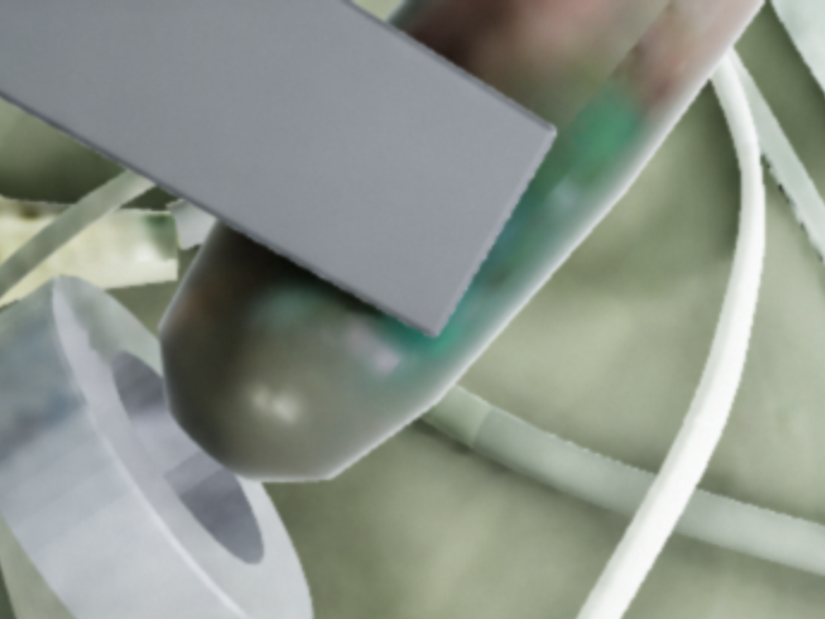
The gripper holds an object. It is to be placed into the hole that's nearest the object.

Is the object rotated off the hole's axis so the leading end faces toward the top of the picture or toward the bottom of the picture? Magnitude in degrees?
15 degrees down
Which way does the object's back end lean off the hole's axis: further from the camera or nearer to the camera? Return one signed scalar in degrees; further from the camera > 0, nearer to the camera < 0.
-2
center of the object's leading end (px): (208, 446)
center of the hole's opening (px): (190, 457)
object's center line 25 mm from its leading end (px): (350, 284)
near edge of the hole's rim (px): (162, 476)
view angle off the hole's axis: 76 degrees
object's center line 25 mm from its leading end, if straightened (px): (387, 327)
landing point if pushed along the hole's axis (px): (189, 458)
